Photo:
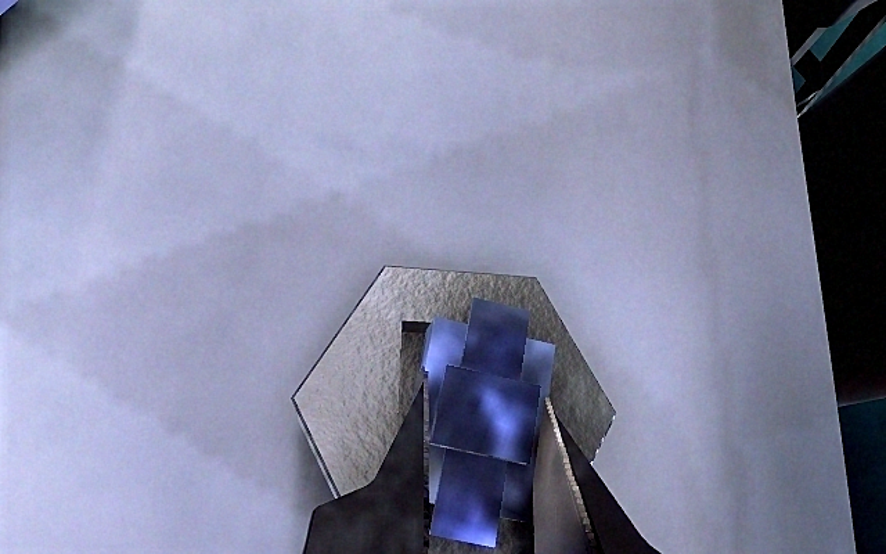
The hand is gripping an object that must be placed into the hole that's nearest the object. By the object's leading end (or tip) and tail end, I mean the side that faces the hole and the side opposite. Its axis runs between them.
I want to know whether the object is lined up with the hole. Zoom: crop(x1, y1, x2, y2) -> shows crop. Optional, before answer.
crop(290, 174, 670, 554)
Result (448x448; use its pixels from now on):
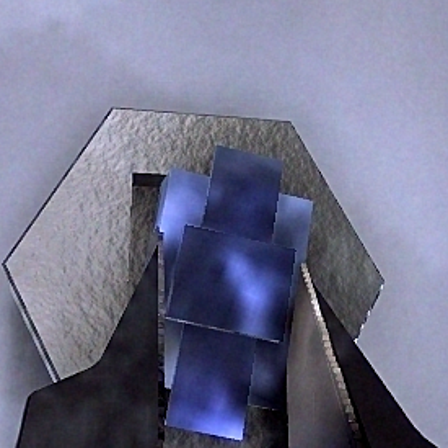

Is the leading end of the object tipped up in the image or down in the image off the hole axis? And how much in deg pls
Up, 1.5 degrees

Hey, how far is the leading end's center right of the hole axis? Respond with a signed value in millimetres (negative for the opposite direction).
1.0

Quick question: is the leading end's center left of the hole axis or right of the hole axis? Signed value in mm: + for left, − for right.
-1.0

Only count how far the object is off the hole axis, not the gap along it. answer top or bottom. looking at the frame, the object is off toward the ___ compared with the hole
bottom

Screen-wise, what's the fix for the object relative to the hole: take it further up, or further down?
Take it further up on the screen.

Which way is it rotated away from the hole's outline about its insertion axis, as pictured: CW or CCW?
CW

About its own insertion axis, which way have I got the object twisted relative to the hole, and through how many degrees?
Clockwise, through 9.4 degrees.

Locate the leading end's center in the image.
(210, 292)

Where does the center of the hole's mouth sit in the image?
(201, 272)

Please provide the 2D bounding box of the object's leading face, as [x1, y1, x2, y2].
[121, 183, 291, 408]

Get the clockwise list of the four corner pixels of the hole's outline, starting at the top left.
(132, 172), (270, 181), (274, 379), (123, 375)

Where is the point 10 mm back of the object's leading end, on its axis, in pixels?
(228, 284)

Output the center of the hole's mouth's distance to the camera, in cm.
10.7 cm

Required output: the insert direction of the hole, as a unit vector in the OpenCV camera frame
[-0.16, 0.32, 0.93]

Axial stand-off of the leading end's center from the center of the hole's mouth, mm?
Hard to tell from nearly end-on: probably 0 to 6 mm. A side view would help.

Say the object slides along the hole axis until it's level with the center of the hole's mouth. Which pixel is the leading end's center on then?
(209, 293)

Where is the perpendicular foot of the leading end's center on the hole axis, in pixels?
(203, 271)
